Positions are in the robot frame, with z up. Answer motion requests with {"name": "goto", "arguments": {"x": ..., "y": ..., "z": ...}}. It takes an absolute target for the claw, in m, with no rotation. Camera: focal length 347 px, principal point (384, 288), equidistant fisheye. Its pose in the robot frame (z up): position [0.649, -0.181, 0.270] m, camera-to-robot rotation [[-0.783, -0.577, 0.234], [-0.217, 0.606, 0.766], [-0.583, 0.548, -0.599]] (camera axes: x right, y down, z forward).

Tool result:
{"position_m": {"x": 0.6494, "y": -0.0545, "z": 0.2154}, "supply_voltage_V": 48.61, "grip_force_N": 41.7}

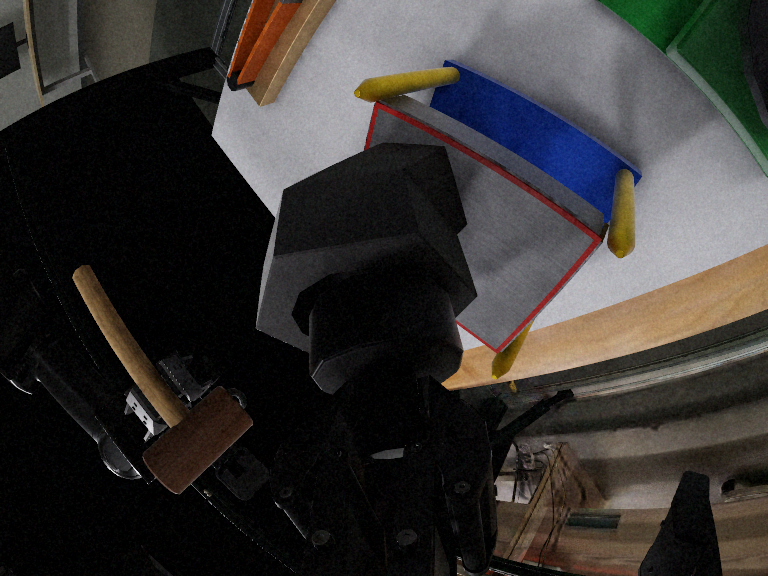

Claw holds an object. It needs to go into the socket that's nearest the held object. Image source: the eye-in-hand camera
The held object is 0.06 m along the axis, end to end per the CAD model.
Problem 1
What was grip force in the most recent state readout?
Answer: 41.7 N

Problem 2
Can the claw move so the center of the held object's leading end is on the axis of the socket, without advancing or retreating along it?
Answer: {"name": "goto", "arguments": {"x": 0.6536, "y": -0.0487, "z": 0.2193}}
